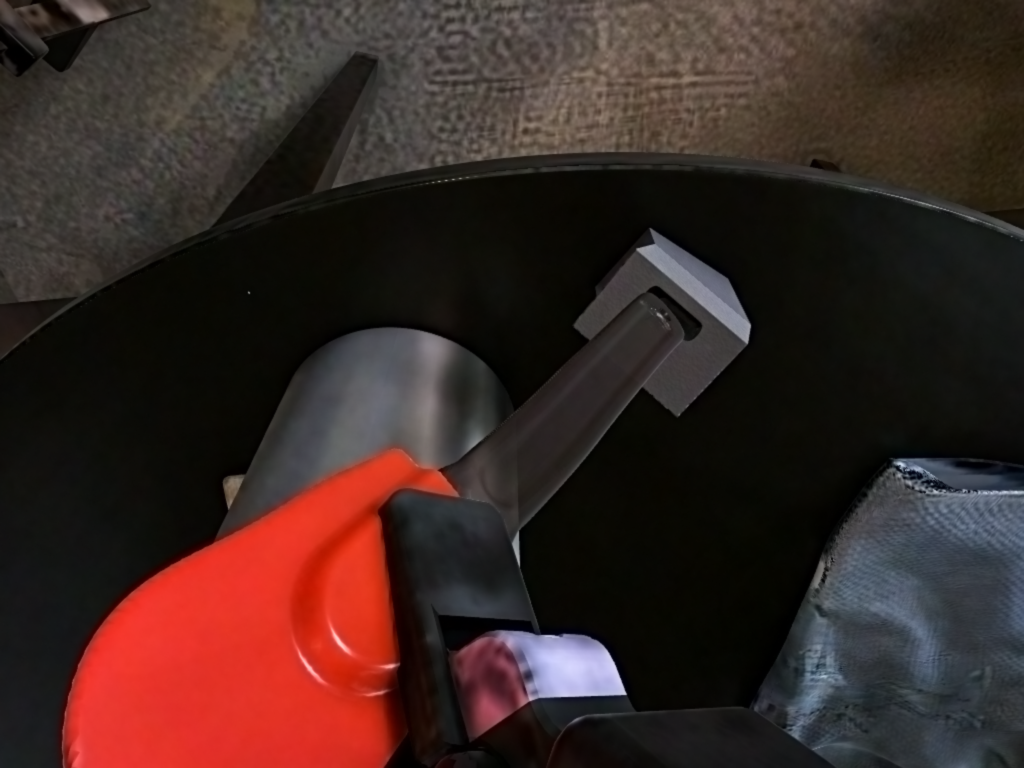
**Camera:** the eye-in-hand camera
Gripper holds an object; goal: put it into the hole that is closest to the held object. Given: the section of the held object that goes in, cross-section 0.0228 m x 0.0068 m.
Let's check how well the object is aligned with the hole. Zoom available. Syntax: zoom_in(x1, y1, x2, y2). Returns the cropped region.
zoom_in(600, 240, 730, 370)
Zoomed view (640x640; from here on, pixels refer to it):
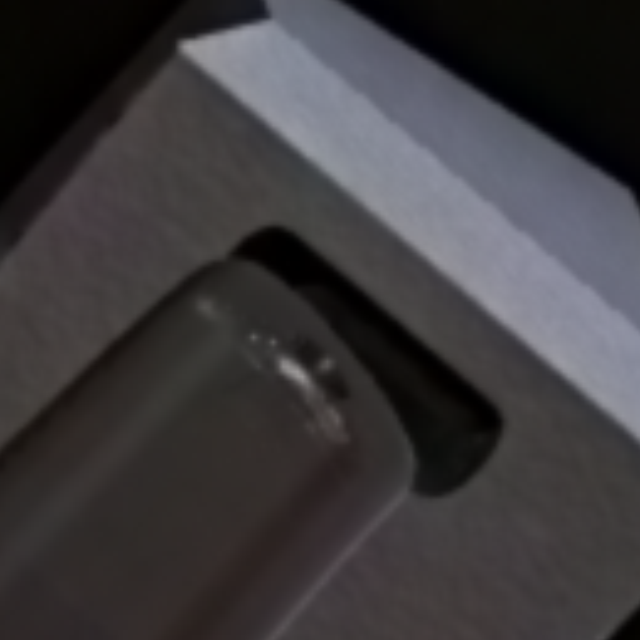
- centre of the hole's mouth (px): (352, 362)
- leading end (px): (317, 366)
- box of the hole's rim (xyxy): [187, 209, 520, 515]
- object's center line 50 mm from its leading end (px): (161, 524)
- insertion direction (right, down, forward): [0.32, -0.21, 0.92]
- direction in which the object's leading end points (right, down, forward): [0.38, -0.28, 0.88]
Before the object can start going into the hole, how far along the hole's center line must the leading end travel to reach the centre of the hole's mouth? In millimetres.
Hard to tell from nearly end-on: roughly 0 to 22 mm. A look from the side would help.
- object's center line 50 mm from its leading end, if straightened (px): (213, 466)
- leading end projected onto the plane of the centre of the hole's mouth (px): (322, 361)
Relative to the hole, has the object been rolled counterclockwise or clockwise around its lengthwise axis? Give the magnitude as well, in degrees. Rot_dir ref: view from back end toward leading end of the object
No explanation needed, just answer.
clockwise, 9.3°
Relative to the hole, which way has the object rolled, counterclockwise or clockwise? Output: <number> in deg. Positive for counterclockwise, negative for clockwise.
-9.3
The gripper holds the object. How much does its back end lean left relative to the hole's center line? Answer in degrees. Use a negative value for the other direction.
3.7
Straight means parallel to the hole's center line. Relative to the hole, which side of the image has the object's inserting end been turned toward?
Right
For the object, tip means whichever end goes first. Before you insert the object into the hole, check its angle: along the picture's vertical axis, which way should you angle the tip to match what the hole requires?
Down
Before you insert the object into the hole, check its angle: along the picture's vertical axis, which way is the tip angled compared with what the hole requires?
Up
